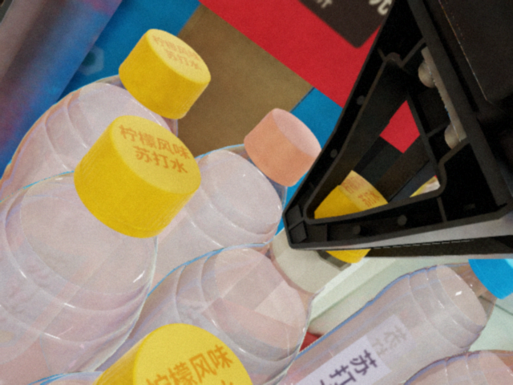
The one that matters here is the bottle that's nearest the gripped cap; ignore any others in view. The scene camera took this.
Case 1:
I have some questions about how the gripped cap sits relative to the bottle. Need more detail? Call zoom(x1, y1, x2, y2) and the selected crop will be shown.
zoom(270, 180, 390, 300)
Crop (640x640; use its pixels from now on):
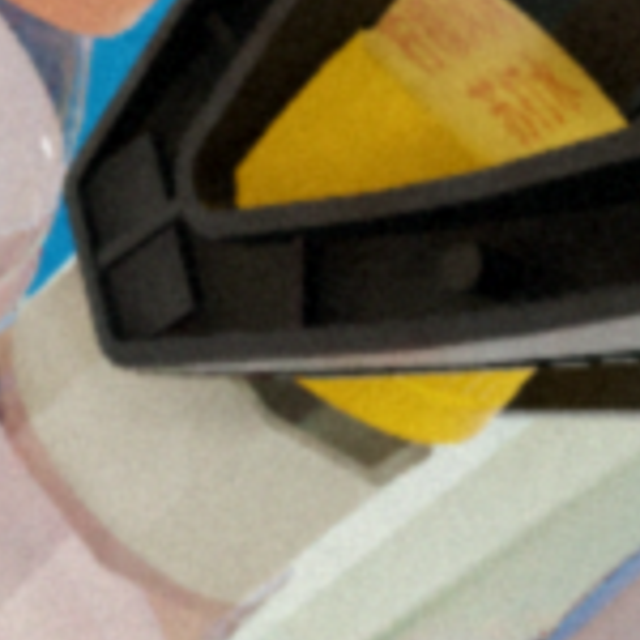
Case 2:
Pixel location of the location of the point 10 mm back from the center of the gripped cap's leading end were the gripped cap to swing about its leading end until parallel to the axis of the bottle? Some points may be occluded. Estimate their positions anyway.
(411, 173)
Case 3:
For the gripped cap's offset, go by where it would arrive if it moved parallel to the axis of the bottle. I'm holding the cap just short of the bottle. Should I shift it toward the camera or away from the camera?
I should shift it toward the camera.
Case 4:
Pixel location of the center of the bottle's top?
(292, 324)
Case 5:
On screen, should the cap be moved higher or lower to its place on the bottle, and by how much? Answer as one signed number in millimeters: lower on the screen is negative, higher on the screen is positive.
-2.4 mm
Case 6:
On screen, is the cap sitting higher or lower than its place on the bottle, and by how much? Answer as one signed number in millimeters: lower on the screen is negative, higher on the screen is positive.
+2.4 mm
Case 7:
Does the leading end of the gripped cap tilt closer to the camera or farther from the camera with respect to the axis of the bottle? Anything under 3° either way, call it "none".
none
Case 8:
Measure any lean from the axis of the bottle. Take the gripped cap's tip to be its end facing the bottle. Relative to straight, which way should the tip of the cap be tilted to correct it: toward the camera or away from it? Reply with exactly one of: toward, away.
away
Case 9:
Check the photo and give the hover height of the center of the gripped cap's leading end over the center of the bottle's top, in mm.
2.3
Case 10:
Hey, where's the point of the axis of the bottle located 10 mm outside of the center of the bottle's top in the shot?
(399, 232)
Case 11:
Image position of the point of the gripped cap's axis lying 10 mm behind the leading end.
(401, 160)
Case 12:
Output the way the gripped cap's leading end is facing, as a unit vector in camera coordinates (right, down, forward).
[-0.58, 0.71, 0.40]
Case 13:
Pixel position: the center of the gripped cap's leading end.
(304, 265)
